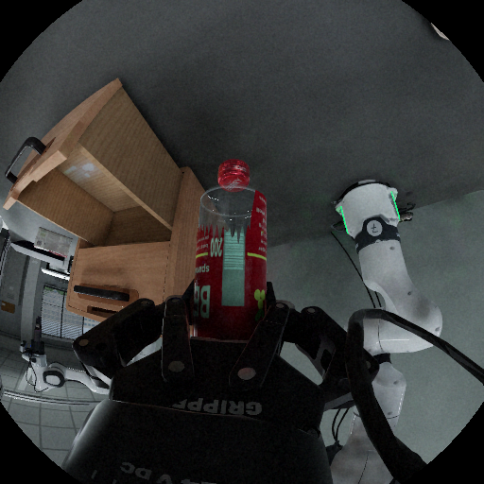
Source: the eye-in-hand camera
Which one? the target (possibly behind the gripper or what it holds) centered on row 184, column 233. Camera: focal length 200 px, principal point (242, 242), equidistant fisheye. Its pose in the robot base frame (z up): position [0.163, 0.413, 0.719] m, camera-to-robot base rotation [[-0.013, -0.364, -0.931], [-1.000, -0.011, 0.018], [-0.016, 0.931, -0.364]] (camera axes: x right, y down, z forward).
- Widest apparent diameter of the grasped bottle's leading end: 61 px
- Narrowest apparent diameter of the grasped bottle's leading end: 29 px
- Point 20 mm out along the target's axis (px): (232, 204)
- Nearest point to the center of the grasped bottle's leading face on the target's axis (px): (232, 198)
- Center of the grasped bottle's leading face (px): (233, 198)

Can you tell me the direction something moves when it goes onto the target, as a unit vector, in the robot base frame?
[0.00, 0.00, -1.00]

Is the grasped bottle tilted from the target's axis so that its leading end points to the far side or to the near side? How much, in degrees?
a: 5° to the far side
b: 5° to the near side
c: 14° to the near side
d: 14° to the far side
b
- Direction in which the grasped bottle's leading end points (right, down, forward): [0.02, -0.96, 0.29]

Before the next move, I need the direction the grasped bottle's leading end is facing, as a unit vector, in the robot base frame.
[0.08, -0.01, -1.00]

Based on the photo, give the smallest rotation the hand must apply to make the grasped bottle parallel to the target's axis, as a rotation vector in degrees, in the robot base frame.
[0, 5, 0]
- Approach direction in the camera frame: [0.02, -0.93, 0.36]
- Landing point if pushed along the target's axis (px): (233, 185)
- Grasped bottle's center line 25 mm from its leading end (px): (232, 226)
